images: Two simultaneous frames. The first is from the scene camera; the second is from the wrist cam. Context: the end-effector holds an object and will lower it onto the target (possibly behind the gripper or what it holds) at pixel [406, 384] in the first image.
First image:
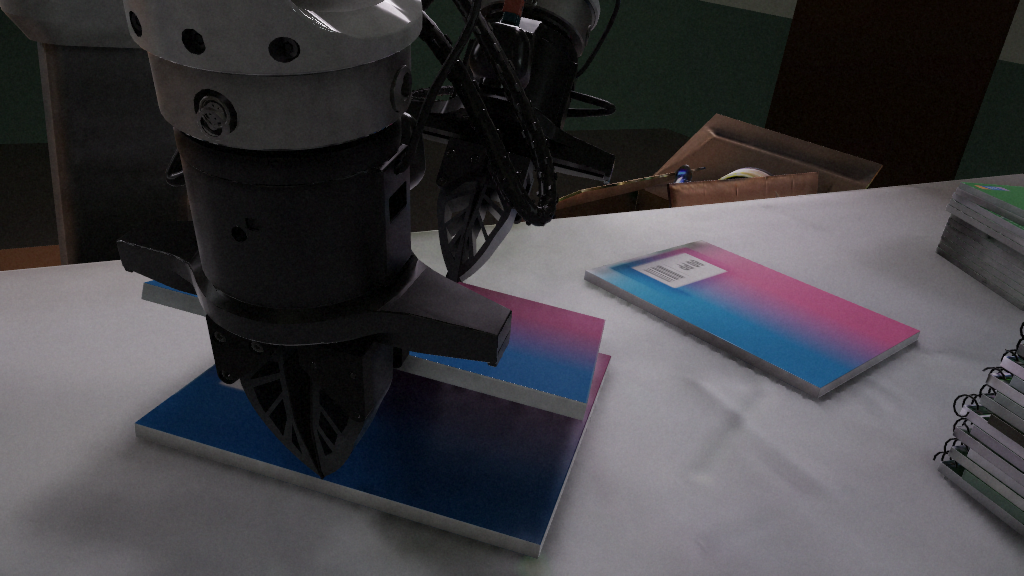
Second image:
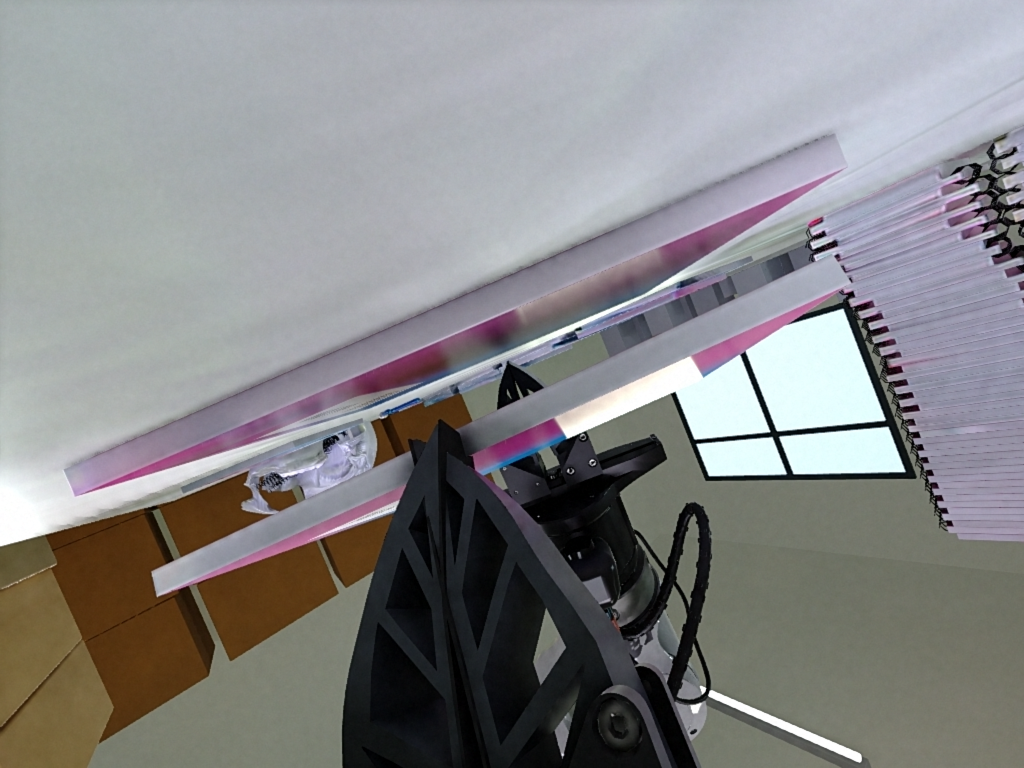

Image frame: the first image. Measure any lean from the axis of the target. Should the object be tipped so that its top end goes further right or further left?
left

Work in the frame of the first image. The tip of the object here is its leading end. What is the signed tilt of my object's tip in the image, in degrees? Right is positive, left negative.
-7°

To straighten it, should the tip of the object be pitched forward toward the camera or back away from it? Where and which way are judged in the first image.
The tip should be pitched back away from the camera.

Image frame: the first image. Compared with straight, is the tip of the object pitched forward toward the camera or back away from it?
The tip is pitched forward toward the camera.
